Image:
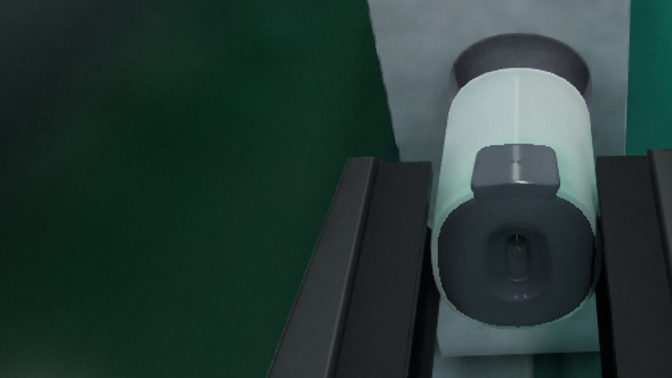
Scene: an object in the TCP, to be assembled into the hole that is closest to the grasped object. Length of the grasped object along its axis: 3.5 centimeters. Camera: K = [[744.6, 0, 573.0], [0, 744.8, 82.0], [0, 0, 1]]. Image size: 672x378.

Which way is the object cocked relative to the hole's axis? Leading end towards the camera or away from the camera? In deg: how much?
away, 8°

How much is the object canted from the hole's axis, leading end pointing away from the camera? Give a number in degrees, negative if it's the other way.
+8

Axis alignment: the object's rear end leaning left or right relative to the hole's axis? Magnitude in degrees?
right, 1°

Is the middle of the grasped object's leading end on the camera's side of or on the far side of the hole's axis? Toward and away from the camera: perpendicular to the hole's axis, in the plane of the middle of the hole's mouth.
far side

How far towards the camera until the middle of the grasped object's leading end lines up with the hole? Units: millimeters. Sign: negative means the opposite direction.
+4

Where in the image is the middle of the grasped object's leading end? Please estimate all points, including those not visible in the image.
[519, 136]

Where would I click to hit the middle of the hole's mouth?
[520, 98]

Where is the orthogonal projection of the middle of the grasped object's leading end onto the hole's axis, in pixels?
[519, 120]

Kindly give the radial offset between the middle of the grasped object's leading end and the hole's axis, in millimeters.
4 mm
